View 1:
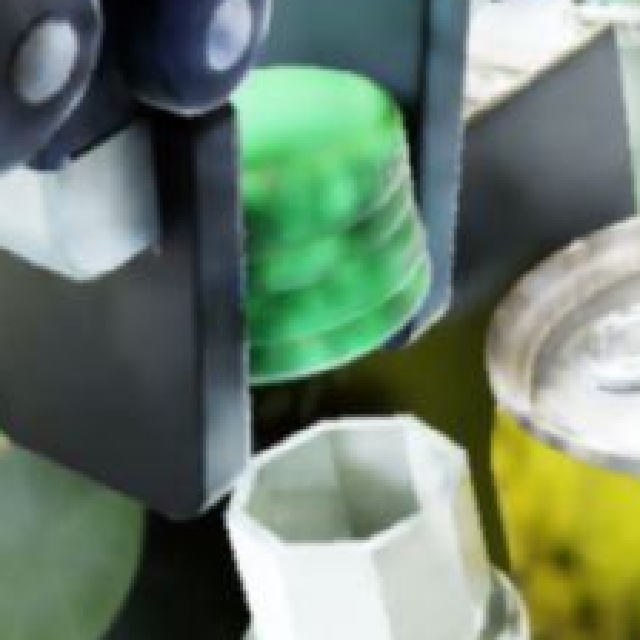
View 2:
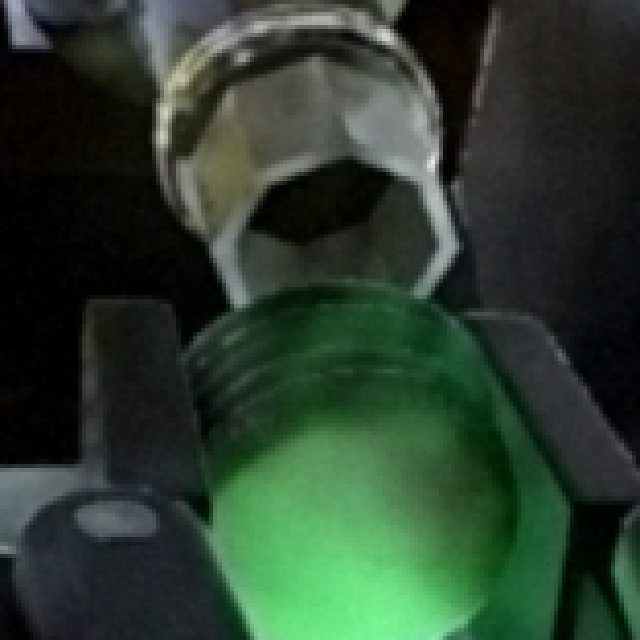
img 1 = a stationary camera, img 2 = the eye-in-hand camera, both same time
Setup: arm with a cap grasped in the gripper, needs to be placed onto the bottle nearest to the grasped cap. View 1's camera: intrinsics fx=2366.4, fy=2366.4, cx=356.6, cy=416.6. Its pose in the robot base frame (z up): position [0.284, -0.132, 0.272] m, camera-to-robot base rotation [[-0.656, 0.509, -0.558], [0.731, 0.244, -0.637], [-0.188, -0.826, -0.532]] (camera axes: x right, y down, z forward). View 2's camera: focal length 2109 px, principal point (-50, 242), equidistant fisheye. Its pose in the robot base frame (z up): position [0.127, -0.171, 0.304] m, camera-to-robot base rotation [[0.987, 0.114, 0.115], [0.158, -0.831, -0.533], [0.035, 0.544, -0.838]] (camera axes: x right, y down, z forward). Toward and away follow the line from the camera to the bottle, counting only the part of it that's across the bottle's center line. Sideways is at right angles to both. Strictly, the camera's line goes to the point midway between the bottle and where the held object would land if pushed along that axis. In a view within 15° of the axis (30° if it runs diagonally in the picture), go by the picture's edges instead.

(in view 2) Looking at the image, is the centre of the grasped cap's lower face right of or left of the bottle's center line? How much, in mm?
left, 4.7 mm

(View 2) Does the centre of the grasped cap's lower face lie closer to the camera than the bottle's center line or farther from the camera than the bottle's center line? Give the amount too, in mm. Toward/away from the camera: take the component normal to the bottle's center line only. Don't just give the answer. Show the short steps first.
View 2: leading end at (323, 405), bottle at (336, 250)
View 1: leading end at (279, 315), bottle at (343, 482)
Let g be the gap along the axis, d the offset away from view 2's camera, and s the offset to the right in view 2
s ≈ -4.7 mm
In view 2 it looks 11.0 mm out along the axis: 0.58 g + 0.82 d + 0.02 s = 11.0
In view 1 it looks 14.6 mm out along the axis: 0.83 g + 0.19 d - 0.52 s = 14.6
Solving: g = 13.8 mm, d = 3.8 mm
=> farther, 3.8 mm

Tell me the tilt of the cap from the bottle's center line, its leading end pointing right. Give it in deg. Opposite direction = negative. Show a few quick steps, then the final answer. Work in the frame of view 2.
Leading end at (323, 405)
10 mm back along its center line: (339, 488)
If it were straight, that would be at (346, 487)
The difference has a component of 7.3 px left
At about 13.51 px/mm, that's 7.3 / 13.51 = 0.5 mm
Its rear end leans asin(0.5 / 10) = 3° that way, so its leading end points right
=> 3
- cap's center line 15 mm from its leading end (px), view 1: (244, 149)
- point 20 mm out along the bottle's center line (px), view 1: (295, 276)
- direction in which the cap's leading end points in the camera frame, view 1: [0.16, 0.86, 0.49]
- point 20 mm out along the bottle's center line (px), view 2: (385, 399)
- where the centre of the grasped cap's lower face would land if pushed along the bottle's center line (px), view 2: (293, 305)
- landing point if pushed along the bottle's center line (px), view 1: (311, 451)

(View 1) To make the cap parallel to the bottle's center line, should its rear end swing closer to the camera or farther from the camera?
closer
